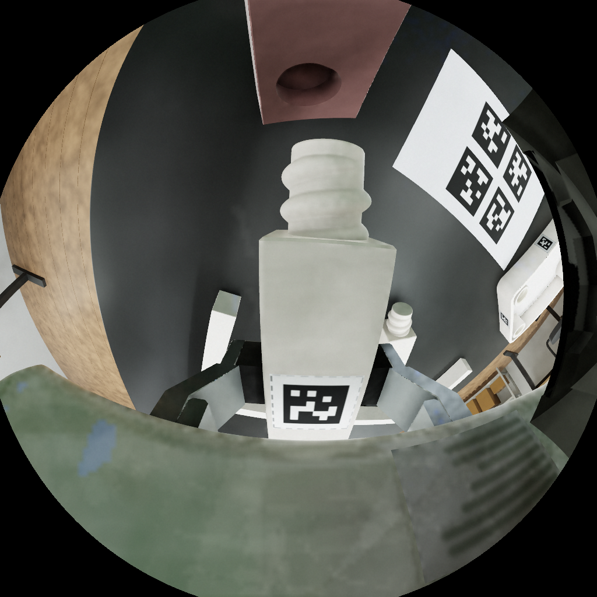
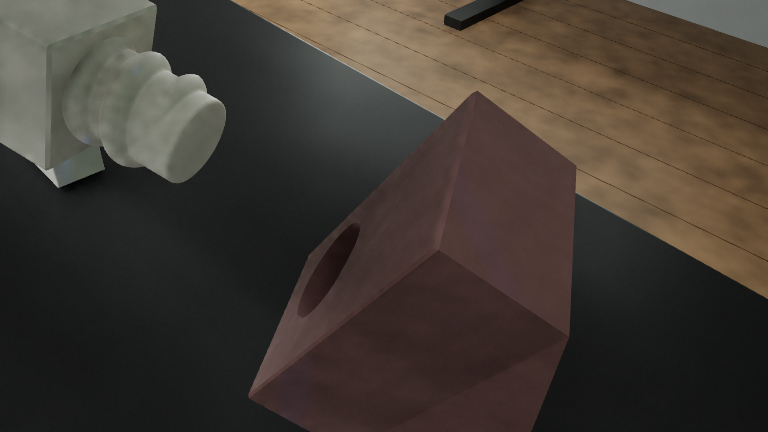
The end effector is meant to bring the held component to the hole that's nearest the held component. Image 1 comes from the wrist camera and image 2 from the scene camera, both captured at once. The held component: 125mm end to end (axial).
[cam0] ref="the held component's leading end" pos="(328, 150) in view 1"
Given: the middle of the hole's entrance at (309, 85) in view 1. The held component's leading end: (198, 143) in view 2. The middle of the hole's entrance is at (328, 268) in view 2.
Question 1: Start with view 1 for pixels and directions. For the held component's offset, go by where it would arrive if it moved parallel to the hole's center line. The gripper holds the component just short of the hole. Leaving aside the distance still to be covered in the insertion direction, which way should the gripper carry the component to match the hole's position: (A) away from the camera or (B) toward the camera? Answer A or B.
A
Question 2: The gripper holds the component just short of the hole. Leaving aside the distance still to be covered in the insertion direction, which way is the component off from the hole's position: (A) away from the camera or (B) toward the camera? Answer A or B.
B
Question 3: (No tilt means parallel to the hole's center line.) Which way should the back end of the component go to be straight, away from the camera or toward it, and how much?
Toward the camera, 12 degrees.
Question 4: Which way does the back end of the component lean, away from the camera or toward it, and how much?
Away from the camera, 12 degrees.
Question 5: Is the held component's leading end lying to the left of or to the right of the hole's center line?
Left
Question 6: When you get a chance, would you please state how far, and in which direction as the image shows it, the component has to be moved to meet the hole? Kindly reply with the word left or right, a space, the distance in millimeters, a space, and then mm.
right 1.4 mm
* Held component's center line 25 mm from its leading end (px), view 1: (324, 234)
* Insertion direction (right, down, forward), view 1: [-0.19, -0.98, -0.09]
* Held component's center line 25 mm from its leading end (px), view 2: (104, 87)
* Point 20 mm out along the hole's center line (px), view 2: (255, 223)
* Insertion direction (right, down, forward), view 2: [0.81, 0.54, 0.25]
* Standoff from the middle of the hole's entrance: 39.9 mm
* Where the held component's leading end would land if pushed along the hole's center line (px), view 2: (350, 240)
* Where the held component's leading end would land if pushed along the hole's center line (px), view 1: (300, 71)
